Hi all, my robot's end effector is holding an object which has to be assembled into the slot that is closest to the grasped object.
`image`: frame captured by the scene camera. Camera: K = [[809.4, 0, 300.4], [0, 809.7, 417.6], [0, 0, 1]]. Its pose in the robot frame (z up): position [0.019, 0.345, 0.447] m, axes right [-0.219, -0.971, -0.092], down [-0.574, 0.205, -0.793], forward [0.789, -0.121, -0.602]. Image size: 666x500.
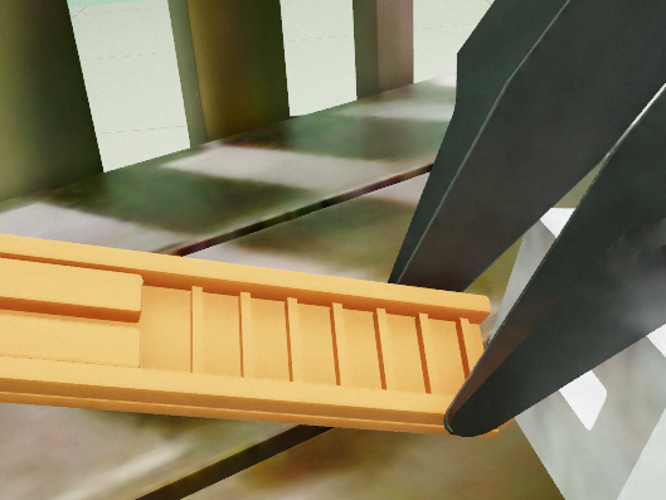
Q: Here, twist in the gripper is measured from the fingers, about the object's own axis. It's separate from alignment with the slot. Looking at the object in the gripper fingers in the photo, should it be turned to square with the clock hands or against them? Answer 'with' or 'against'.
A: against
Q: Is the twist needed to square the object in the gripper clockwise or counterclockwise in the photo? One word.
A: counterclockwise
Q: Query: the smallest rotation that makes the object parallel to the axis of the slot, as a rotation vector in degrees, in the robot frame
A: [-7, 0, 2]
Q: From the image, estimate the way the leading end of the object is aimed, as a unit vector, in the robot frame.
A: [-0.03, -0.95, -0.31]
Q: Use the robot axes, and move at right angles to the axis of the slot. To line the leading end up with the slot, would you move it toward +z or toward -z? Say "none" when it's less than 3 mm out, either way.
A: none
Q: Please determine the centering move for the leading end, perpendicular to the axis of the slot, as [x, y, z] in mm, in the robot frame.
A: [-0.3, 0.0, -0.2]
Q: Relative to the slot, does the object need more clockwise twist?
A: No.
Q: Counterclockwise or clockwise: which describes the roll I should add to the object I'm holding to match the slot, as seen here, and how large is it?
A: Counterclockwise, 23.0°.
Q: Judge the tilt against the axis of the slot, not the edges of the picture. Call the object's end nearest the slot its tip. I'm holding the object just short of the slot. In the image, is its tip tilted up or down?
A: Down
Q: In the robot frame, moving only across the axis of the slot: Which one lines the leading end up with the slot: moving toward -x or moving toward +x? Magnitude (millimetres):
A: 0.3 mm -x
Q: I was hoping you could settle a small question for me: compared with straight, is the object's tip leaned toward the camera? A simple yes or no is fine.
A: No
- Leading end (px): (491, 366)
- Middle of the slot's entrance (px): (564, 366)
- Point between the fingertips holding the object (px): (415, 386)
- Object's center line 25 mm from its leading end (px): (311, 348)
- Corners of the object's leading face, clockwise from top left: (490, 294), (516, 420), (492, 440), (469, 318)
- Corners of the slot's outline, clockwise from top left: (540, 306), (608, 392), (589, 432), (526, 344)
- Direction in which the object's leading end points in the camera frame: [0.96, 0.07, 0.28]
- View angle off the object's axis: 60.9°
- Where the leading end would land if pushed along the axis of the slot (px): (563, 364)
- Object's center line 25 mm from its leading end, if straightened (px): (308, 371)
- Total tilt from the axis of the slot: 7.0°
